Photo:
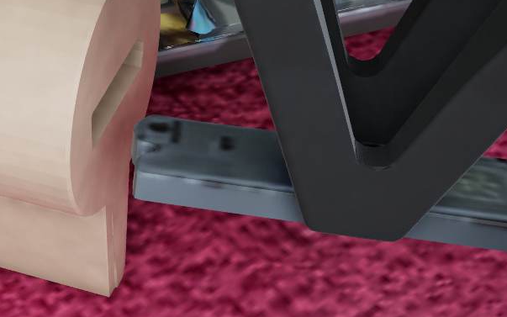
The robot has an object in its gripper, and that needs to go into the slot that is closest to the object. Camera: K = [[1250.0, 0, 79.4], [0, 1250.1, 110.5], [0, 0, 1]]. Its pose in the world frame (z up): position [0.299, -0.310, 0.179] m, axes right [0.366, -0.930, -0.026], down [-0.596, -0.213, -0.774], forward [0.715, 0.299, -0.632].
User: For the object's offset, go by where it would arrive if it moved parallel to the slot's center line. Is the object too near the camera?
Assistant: Yes
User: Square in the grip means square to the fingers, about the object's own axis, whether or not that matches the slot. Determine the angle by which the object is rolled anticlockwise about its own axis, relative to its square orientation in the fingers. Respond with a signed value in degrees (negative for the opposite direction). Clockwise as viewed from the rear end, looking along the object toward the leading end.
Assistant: -5.0
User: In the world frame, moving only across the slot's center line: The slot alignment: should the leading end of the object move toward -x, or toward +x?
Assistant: +x
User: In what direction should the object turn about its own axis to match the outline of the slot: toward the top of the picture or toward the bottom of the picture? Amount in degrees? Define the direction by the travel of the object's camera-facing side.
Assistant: 13.6° down
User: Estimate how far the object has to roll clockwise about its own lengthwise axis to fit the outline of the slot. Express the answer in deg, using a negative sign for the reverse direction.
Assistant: -13.6
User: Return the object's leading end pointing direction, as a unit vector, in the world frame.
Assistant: [-0.23, 0.97, 0.07]
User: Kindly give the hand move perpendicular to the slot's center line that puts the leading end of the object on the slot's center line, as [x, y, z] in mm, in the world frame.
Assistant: [15.0, 0.0, 0.1]
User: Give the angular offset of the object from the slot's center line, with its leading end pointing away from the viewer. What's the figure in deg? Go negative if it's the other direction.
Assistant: -12.9
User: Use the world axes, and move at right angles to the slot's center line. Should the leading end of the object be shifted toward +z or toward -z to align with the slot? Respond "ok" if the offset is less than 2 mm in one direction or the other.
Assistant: ok
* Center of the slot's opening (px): (118, 88)
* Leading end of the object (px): (129, 152)
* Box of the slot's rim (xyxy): [91, 35, 143, 151]
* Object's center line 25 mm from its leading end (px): (286, 172)
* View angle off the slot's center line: 74.1°
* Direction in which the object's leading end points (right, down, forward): [-0.99, -0.13, 0.08]
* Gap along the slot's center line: 7 mm
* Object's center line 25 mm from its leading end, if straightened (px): (283, 188)
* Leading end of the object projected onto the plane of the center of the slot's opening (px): (86, 142)
